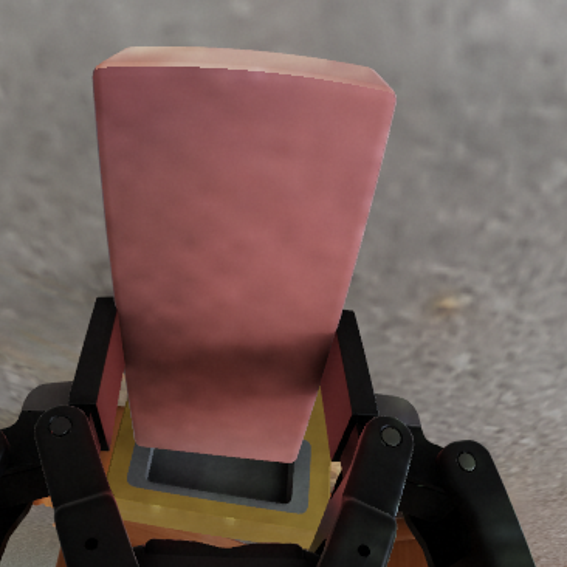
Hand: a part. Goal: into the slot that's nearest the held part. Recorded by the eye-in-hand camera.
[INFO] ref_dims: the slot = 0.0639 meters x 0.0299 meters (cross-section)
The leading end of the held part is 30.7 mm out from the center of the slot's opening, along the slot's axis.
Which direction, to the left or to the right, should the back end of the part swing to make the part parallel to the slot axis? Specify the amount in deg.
5 degrees right

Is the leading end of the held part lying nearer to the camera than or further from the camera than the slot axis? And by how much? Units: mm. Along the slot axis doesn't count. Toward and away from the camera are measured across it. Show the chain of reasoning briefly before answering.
Leading end at (218, 429), slot at (222, 462)
Gap along the axis ≈ 30.7 mm
Pushed straight in, it lands at (210, 464)
Its miss has a component of 4.5 px nearer to the camera
Scale that way ≈ 2.06 px/mm
Offset = 4.5 / 2.06 = 2.2 mm
Answer: 2.2 mm nearer

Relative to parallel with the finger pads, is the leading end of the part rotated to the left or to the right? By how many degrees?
0 degrees

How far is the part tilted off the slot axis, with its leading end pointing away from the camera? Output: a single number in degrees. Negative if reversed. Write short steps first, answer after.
Leading end at (218, 429)
50 mm back along its center line: (225, 331)
If it were straight, that would be at (235, 346)
The difference has a component of 13.1 px further from the camera
At about 2.53 px/mm, that's 13.1 / 2.53 = 5.2 mm
Its back end leans asin(5.2 / 50) = 6° that way, so its leading end points nearer to the camera
Answer: -6
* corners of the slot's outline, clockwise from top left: (157, 421), (295, 444), (291, 505), (143, 480)
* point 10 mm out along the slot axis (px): (225, 452)
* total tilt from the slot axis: 7 degrees
